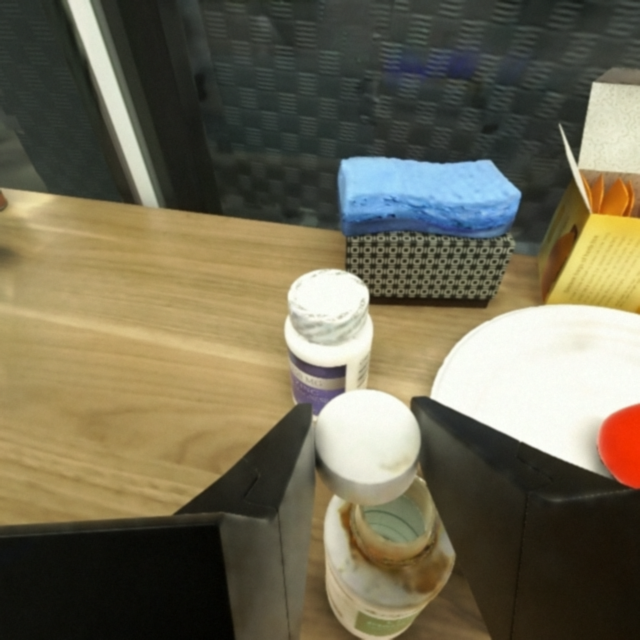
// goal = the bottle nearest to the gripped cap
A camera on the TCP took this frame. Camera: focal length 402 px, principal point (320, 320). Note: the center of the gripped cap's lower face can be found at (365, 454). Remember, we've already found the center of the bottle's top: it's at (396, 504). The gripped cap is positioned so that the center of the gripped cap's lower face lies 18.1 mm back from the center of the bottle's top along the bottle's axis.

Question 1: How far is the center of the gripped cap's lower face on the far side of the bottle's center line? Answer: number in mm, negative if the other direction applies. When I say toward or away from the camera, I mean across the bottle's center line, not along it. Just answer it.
3

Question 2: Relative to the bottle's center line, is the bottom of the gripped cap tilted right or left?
right

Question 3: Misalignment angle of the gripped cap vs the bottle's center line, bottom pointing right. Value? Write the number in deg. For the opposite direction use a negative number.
3

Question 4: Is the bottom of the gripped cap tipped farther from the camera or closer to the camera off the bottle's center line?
closer

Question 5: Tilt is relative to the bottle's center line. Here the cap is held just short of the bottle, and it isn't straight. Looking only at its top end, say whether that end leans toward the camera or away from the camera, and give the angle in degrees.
Away from the camera, 3°
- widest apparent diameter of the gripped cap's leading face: 105 px
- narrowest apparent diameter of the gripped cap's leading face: 94 px
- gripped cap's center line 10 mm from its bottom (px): (366, 433)
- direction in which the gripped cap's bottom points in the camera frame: [0.05, 0.75, 0.67]
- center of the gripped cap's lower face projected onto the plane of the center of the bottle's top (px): (361, 482)
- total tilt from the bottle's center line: 4 deg
